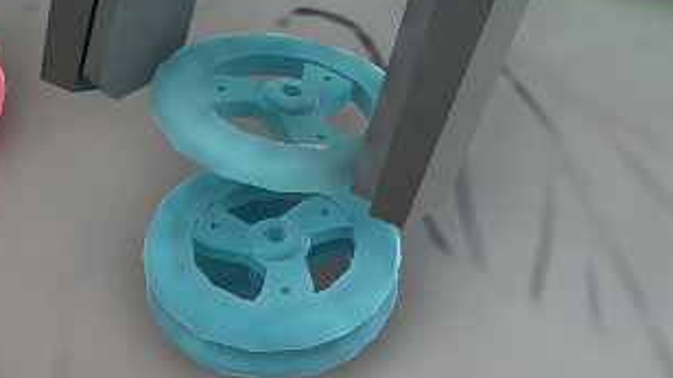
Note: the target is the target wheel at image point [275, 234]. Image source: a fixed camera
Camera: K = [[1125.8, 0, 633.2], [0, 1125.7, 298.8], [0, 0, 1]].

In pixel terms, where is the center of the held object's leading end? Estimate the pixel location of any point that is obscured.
(287, 126)
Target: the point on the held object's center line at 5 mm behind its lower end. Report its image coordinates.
(291, 90)
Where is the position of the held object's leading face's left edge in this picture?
(151, 111)
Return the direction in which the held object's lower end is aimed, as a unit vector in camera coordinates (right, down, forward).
[-0.29, 0.75, 0.59]
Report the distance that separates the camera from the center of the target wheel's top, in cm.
14.6 cm
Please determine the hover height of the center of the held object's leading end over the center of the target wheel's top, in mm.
11.2
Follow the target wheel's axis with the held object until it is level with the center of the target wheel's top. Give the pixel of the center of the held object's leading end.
(289, 190)
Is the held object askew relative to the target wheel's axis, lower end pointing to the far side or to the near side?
near side
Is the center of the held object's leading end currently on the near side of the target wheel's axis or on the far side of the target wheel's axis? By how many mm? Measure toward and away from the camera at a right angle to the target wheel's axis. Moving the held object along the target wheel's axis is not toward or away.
7.4 mm to the far side
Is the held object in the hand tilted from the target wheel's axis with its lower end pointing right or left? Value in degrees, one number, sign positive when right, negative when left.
-8.1
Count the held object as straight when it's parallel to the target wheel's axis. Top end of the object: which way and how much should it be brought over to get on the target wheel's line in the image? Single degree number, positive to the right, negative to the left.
-8.1°
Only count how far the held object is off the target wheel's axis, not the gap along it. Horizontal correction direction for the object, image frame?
left
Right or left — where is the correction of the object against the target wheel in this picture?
Left
